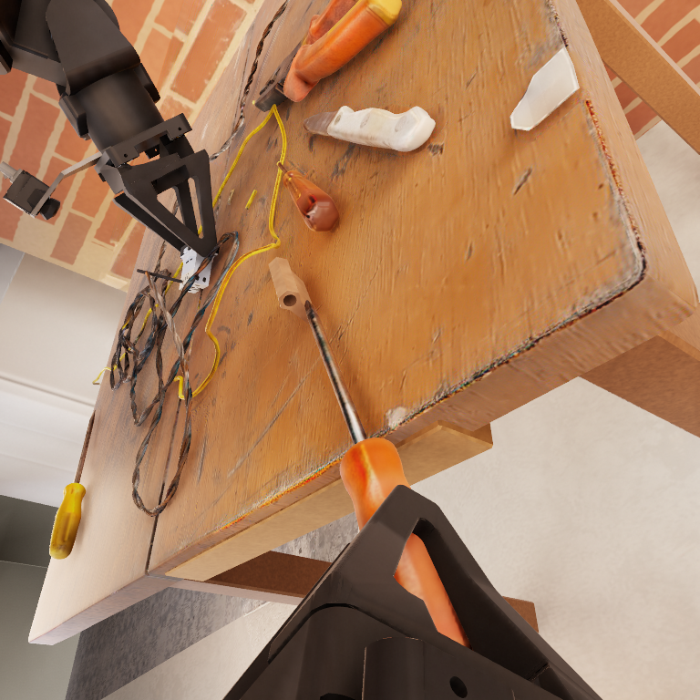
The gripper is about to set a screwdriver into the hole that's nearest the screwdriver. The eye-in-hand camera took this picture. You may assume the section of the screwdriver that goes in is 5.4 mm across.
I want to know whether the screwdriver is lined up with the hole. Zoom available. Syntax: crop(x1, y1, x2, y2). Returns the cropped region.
crop(250, 250, 350, 350)
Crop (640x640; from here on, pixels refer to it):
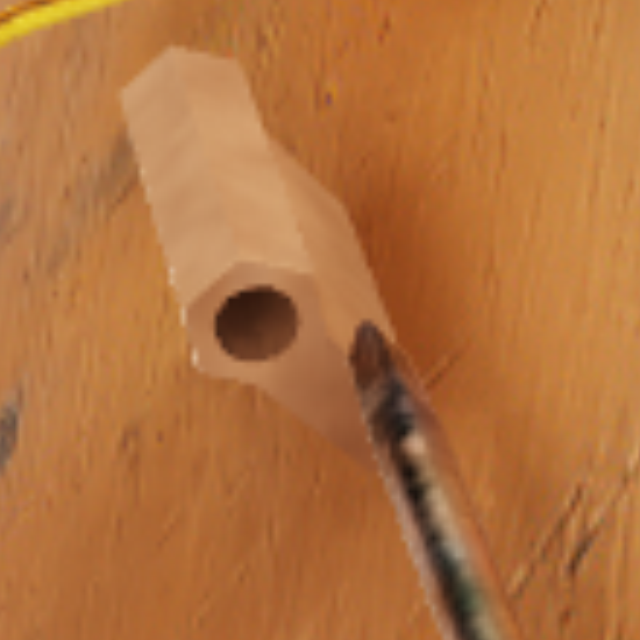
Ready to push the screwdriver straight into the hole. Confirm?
Not yet. Shift the screwdriver 7.7 mm left and 2.8 mm toward the camera. Then guide it straight in.
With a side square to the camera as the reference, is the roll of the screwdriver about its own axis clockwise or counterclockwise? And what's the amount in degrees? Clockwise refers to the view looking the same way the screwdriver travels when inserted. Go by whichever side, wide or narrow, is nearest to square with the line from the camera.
25 degrees counterclockwise
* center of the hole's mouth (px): (256, 324)
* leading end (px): (365, 324)
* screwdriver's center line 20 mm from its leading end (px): (419, 465)
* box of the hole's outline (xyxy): [213, 286, 299, 362]
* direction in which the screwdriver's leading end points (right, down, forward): [-0.25, -0.57, 0.78]
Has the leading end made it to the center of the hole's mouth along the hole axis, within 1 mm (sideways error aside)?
yes
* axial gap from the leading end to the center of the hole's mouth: 0.5 mm
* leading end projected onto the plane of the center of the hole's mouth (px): (364, 321)
